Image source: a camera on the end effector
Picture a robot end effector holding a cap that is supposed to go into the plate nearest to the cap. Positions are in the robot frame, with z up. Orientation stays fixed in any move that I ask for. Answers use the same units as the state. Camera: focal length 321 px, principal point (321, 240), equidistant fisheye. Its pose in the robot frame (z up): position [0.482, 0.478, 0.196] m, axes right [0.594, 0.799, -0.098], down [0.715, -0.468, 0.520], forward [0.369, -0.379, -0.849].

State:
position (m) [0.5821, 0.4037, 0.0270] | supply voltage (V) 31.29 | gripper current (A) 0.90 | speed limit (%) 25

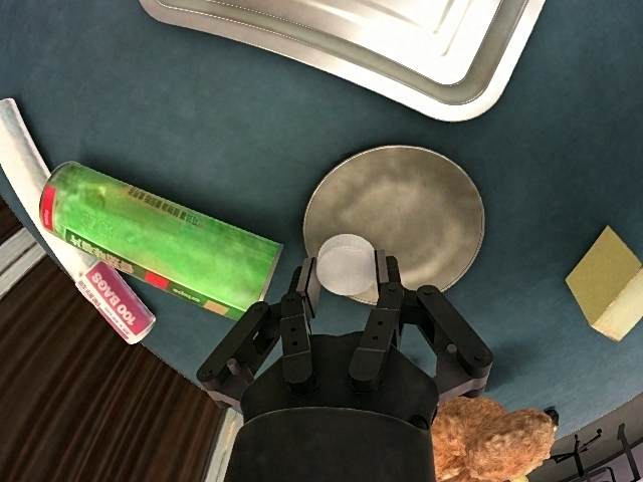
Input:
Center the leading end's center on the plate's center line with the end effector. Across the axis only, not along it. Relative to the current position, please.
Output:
[0.0124, 0.0333, 0.0000]

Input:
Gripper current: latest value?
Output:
0.90 A

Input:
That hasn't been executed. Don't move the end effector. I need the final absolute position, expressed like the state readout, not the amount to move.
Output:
[0.5821, 0.4037, 0.0270]
